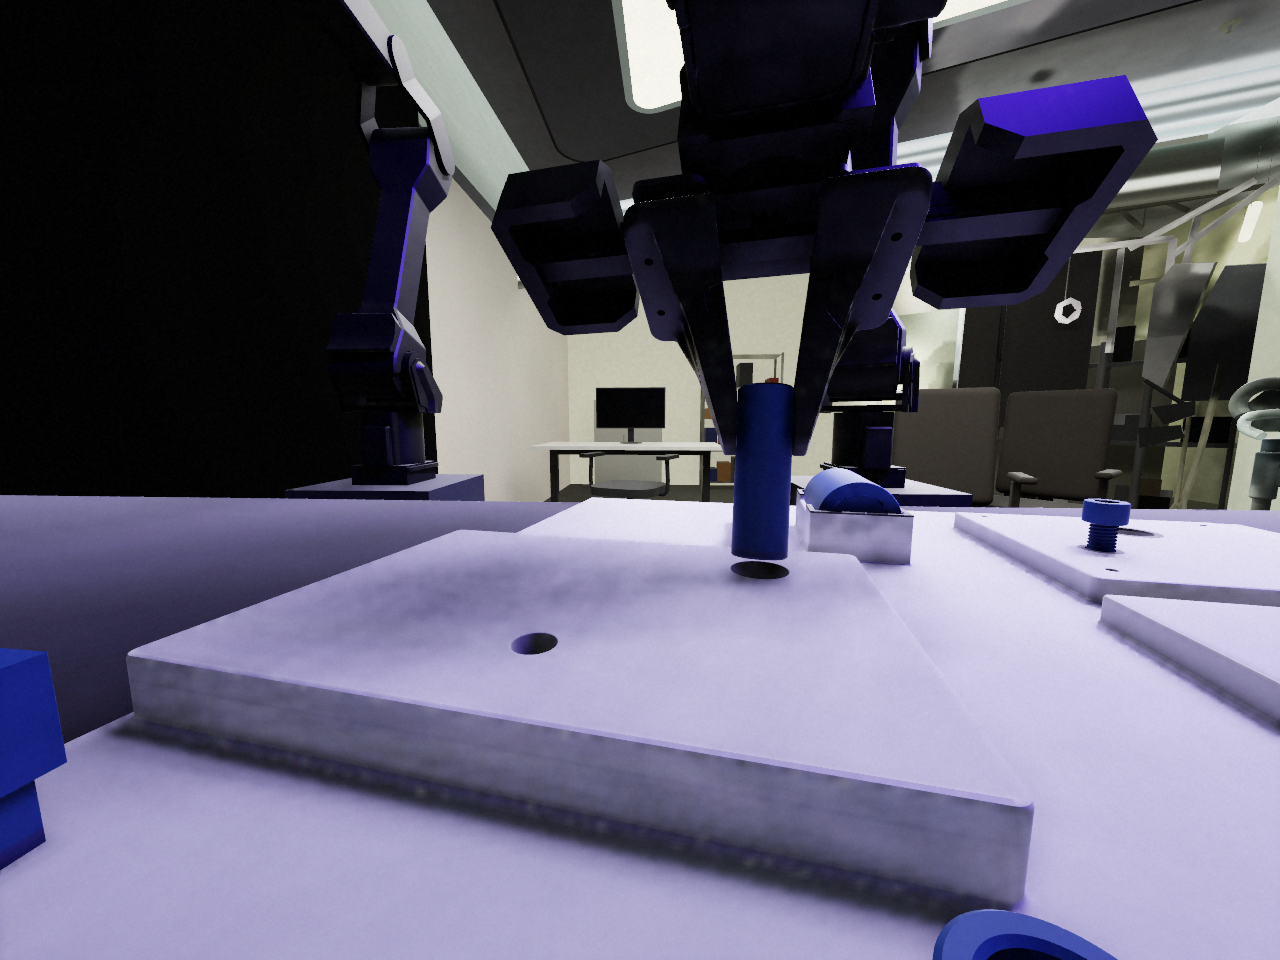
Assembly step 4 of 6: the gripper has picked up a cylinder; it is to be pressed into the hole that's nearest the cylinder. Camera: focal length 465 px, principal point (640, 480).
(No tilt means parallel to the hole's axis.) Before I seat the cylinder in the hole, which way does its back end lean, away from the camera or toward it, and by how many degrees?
Away from the camera, by 8.4 degrees.
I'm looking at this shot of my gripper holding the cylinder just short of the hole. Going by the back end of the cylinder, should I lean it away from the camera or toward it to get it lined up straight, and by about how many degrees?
Toward the camera, 8.4°
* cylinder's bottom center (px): (758, 556)
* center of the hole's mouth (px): (759, 569)
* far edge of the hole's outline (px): (759, 561)
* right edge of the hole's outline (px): (789, 571)
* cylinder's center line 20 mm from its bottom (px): (761, 488)
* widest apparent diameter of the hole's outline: 59 px
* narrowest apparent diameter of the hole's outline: 17 px
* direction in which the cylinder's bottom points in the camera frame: [-0.04, 1.00, -0.01]
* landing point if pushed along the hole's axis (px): (758, 570)
